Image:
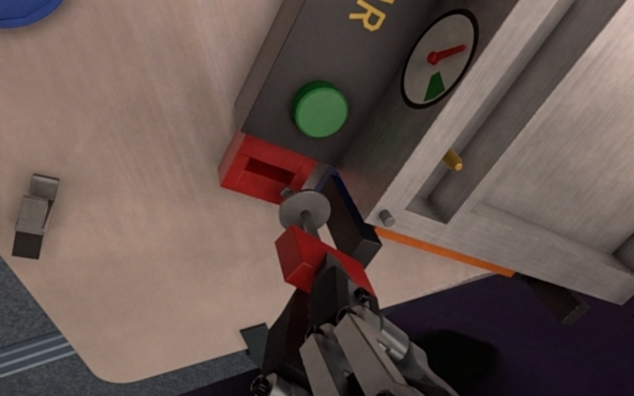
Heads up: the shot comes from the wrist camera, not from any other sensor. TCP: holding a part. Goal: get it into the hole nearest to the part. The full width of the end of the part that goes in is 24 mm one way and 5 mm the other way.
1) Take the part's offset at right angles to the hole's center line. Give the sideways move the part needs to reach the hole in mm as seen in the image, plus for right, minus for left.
-9.7 mm

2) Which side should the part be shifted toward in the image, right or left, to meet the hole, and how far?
Left, 9.7 mm

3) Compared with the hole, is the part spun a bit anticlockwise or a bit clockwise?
clockwise

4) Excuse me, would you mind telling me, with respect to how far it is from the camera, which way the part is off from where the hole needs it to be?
Too far from the camera

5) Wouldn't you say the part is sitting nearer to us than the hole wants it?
No
